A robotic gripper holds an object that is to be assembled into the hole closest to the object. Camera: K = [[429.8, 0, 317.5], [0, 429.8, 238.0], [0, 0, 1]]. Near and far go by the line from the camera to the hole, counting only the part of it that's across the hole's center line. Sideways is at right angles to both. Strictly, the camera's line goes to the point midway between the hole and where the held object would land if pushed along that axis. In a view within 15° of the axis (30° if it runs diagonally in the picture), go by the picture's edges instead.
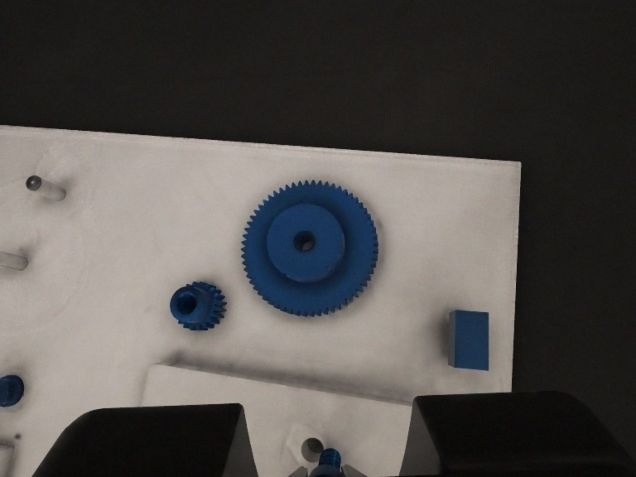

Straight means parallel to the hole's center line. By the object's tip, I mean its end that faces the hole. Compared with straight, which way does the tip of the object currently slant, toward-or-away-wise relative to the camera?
Toward the camera

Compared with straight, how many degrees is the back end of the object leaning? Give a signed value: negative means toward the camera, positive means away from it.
+6°

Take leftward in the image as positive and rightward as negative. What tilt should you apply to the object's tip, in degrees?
-6°

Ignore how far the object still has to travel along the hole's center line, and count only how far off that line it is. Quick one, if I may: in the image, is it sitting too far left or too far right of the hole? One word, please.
right
